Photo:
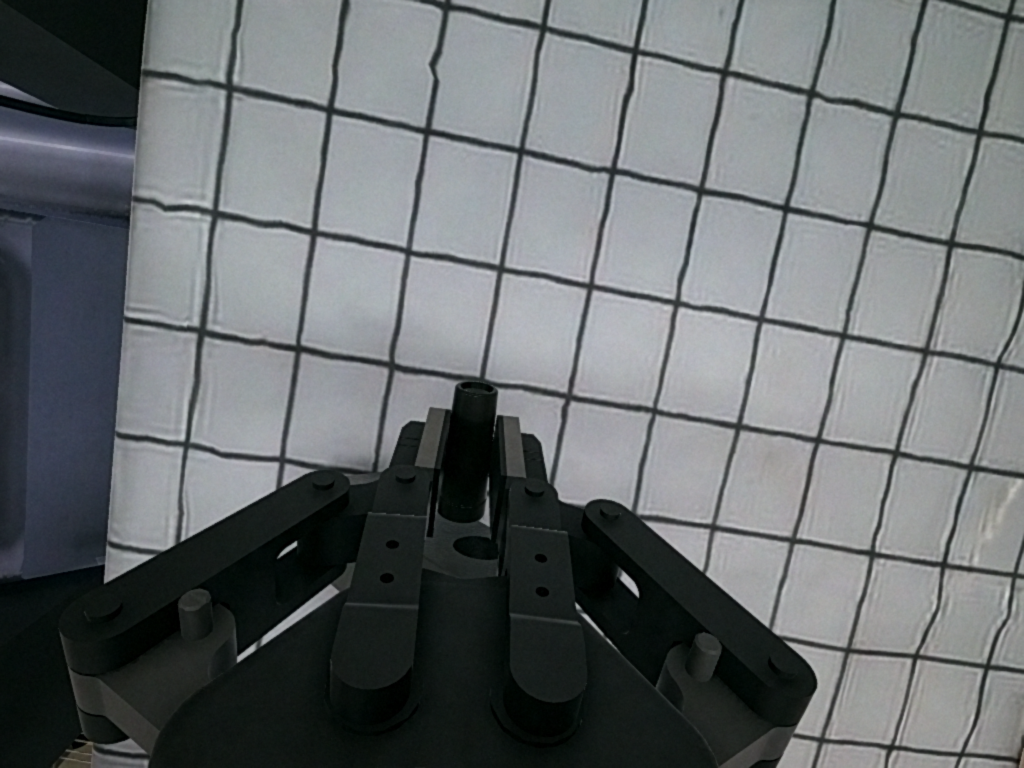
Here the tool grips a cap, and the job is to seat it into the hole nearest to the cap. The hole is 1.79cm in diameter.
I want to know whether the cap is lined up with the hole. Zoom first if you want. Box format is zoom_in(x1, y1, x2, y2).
zoom_in(290, 300, 590, 600)
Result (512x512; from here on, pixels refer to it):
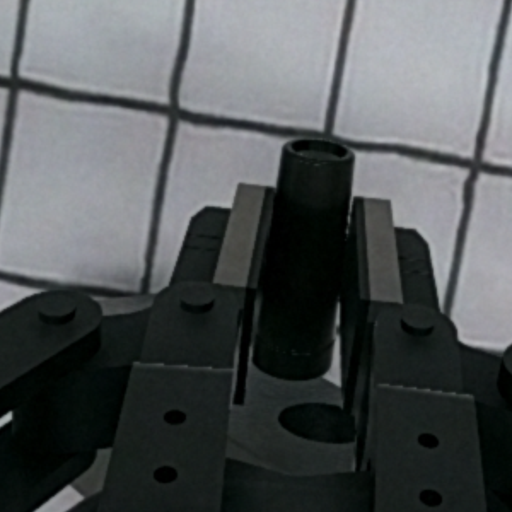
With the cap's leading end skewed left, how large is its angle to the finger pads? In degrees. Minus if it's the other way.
0
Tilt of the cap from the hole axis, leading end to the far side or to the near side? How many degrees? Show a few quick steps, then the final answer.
If it were straight, the cap would be seen about 70° from end-on
It's seen about 60° from end-on
Its rear end leans 70 - 60 = 10° to the near side, so its leading end points to the far side
Answer: Far side, 10 degrees
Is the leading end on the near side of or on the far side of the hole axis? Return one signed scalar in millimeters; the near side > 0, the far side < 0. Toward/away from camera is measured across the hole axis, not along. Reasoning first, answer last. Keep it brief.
Leading end at (291, 360), hole at (325, 422)
Gap along the axis ≈ 7.4 mm
Pushed straight in, it lands at (286, 396)
Its miss has a component of 21.0 px to the far side
Scale that way ≈ 2.07 px/mm
Offset = 21.0 / 2.07 = 10.1 mm
Answer: -10.1
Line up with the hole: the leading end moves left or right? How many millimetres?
Right, 8.1 mm
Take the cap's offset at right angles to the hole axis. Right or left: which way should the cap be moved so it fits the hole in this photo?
right
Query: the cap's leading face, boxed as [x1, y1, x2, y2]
[249, 339, 332, 382]
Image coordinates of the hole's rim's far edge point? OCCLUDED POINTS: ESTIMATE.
(327, 403)
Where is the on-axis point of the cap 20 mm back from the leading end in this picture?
(303, 267)
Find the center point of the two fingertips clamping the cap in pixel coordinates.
(307, 254)
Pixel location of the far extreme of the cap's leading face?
(294, 340)
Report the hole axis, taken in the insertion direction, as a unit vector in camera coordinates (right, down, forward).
[-0.14, 0.98, 0.12]
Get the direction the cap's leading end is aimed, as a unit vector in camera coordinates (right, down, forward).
[-0.14, 0.94, 0.30]
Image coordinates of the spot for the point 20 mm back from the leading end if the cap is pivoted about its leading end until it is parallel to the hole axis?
(304, 260)
